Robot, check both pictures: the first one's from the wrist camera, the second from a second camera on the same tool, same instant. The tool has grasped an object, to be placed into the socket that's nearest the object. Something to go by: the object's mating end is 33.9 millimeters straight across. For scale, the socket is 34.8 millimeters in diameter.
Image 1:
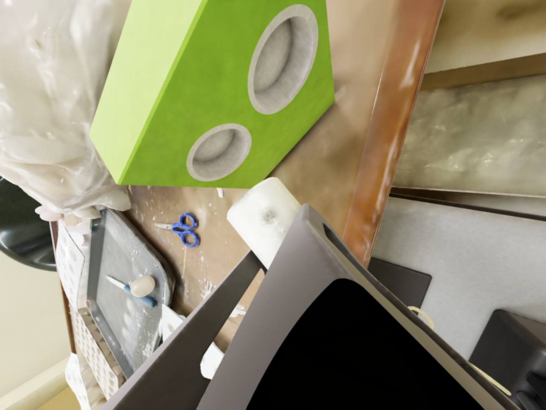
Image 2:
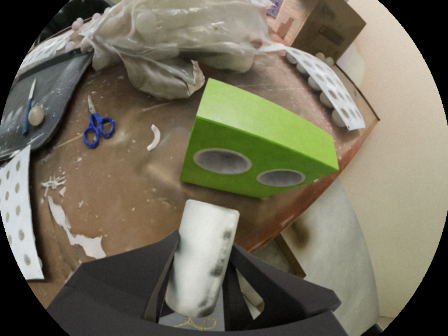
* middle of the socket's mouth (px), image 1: [222, 156]
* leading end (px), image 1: [251, 196]
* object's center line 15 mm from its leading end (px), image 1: [269, 218]
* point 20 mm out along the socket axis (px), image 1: [243, 181]
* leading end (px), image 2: [213, 205]
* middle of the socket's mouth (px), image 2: [222, 163]
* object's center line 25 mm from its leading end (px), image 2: [204, 243]
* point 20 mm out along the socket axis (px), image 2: [218, 191]
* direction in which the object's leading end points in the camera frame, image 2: [0.22, -0.93, 0.28]
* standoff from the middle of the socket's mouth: 29.8 mm
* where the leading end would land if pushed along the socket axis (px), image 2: [220, 162]
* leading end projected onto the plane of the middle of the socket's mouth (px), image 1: [220, 158]

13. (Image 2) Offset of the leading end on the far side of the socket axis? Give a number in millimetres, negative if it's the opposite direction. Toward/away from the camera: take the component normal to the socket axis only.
-0.8

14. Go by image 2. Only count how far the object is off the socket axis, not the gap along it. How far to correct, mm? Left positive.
-1.6 mm

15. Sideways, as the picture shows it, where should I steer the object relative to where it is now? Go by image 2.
Further right

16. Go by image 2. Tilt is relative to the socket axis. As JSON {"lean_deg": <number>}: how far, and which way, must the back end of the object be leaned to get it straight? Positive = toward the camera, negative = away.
{"lean_deg": 7}

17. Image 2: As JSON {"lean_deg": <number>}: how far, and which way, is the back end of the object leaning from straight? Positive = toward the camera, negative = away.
{"lean_deg": -7}

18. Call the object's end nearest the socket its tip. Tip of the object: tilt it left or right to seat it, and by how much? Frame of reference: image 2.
Left by 5°

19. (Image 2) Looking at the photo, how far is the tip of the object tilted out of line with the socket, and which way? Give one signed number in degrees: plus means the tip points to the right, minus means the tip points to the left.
5°
